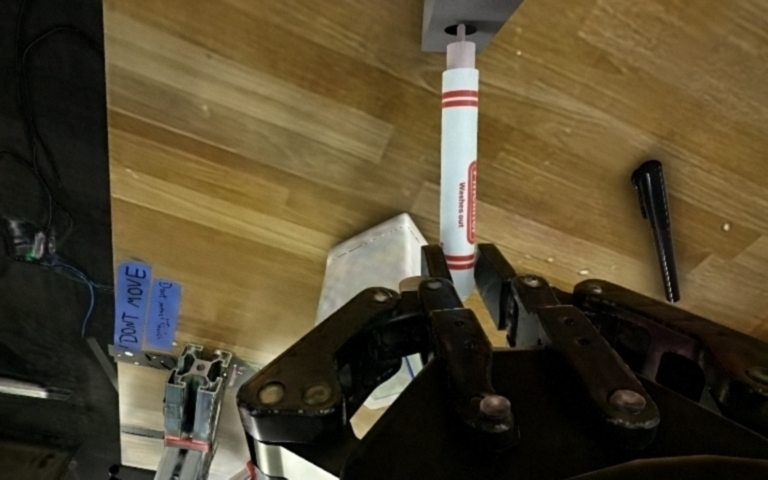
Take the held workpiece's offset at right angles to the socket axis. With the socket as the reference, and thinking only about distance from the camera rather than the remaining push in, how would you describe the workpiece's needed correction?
Further from the camera

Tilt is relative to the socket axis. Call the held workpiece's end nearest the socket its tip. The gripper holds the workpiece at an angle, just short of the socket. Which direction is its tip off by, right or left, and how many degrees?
Left, 4 degrees

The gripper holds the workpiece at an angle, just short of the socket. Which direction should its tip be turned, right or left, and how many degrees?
Right, 4 degrees

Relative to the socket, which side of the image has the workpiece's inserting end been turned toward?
Left
